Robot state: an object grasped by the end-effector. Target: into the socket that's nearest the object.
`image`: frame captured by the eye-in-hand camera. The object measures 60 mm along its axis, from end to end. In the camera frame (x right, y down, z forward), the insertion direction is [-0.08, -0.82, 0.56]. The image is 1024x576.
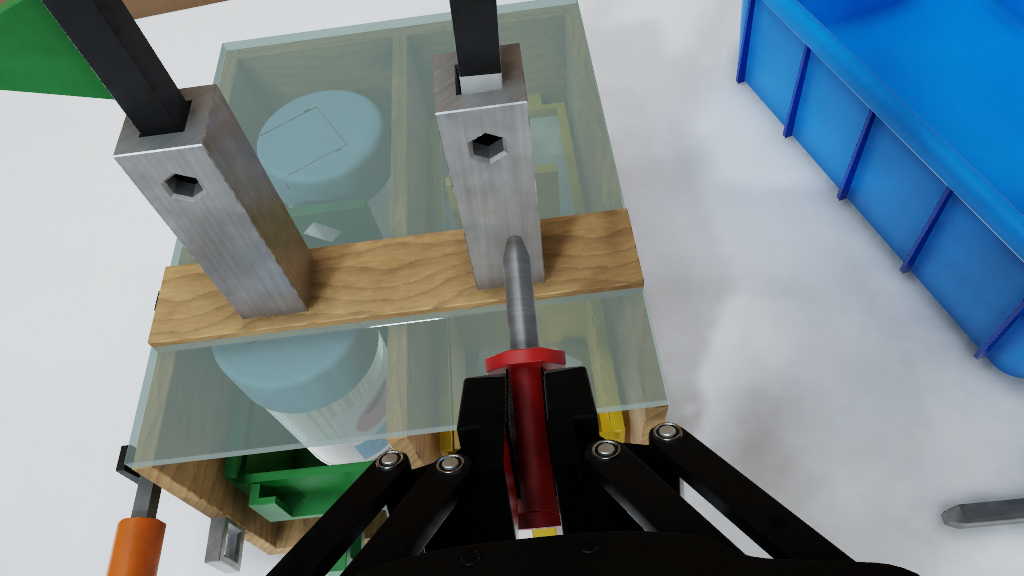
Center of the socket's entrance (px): (487, 148)
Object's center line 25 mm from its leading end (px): (524, 348)
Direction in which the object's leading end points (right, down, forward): [-0.08, -0.94, 0.34]
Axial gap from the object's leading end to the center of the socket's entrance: 20.4 mm
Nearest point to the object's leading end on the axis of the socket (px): (494, 218)
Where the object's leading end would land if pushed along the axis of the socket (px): (506, 169)
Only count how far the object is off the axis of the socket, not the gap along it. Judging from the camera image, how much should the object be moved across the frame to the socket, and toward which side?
3.8 mm toward the left
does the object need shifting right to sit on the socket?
no
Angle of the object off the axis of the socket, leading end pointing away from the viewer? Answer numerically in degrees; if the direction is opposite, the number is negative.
-14.1
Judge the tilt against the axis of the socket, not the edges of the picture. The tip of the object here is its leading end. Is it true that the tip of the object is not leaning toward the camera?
No
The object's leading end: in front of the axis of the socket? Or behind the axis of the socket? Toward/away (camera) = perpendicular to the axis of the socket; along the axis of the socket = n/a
Behind
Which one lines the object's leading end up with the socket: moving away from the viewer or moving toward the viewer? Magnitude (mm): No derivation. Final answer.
7.3 mm toward
